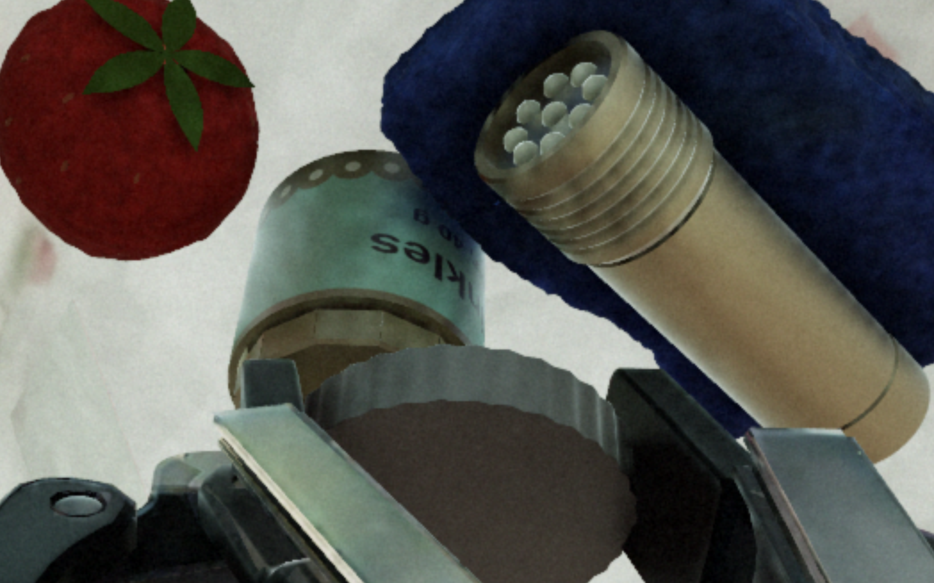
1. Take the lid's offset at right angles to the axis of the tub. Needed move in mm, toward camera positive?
-26.6 mm
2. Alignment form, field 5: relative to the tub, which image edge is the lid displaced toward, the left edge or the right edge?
Right edge
